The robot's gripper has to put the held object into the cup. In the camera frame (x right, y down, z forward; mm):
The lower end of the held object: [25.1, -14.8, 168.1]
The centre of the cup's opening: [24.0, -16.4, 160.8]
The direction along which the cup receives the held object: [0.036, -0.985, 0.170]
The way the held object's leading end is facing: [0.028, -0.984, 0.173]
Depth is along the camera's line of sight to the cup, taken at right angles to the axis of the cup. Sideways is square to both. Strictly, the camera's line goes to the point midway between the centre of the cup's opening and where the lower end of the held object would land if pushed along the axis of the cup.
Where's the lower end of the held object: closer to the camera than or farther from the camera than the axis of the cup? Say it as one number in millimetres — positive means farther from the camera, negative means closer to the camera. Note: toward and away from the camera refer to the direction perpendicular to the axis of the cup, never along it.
8
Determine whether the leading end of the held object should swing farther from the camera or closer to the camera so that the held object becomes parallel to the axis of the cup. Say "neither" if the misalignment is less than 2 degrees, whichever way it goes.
neither
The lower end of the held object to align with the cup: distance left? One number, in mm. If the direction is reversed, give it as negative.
0
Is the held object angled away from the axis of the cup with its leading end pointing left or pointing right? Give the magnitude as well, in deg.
Left, 1 degree
